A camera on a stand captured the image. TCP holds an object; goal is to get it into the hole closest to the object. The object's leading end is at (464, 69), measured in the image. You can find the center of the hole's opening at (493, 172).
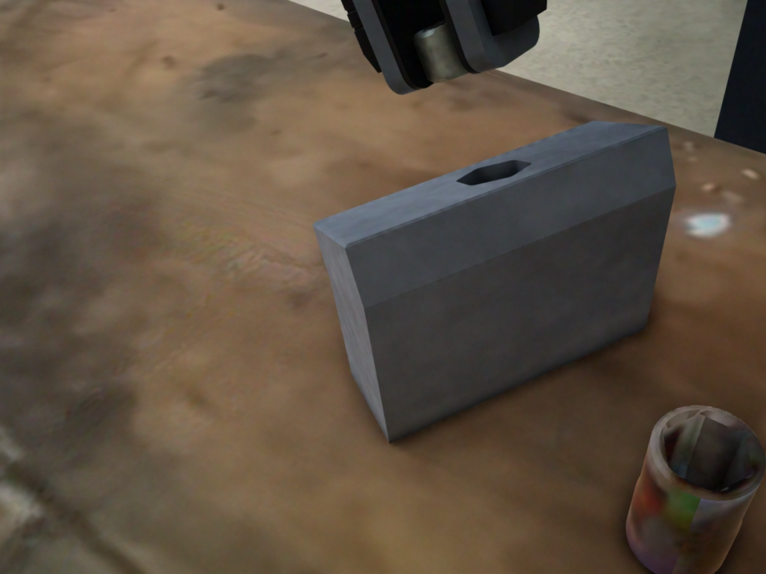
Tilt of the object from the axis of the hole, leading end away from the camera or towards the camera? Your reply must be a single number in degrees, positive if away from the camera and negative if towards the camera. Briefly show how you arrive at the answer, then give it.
If it were straight, the object would be seen about 84° from end-on
It's seen about 83° from end-on
Its tail end leans 84 - 83 = 1° towards the camera, so its leading end points away from the camera
Answer: 1
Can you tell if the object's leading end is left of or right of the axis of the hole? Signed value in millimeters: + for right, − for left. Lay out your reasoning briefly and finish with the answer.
Leading end at (464, 69), hole at (493, 172)
Gap along the axis ≈ 24.3 mm
Pushed straight in, it lands at (489, 174)
Its miss has a component of 4.1 px left
Scale that way ≈ 4.39 px/mm
Offset = 4.1 / 4.39 = 0.9 mm
Answer: -0.9
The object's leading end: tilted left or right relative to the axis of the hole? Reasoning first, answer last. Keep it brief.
Leading end at (464, 69)
10 mm back along its center line: (448, 25)
If it were straight, that would be at (453, 23)
The difference has a component of 5.2 px left
At about 4.7 px/mm, that's 5.2 / 4.7 = 1.1 mm
Its tail end leans asin(1.1 / 10) = 6° that way, so its leading end points right
Answer: right
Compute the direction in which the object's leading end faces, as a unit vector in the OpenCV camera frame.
[0.38, 0.86, 0.34]
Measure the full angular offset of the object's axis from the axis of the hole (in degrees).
7
